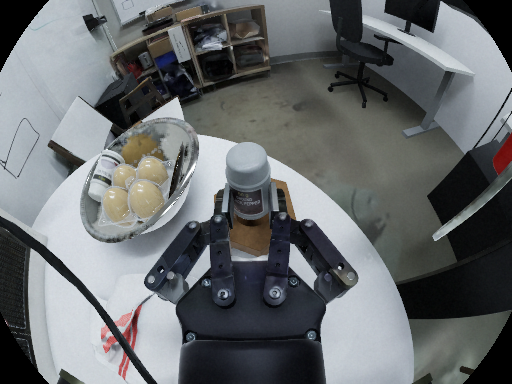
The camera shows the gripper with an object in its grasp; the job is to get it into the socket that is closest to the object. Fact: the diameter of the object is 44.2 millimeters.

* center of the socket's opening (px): (252, 207)
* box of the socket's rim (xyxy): [232, 189, 273, 226]
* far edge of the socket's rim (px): (248, 190)
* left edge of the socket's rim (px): (232, 212)
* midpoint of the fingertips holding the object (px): (250, 190)
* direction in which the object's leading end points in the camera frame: [0.04, 0.54, 0.84]
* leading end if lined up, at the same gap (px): (251, 200)
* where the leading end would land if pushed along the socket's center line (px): (253, 207)
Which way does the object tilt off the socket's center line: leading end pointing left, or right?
left
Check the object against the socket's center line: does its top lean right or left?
right
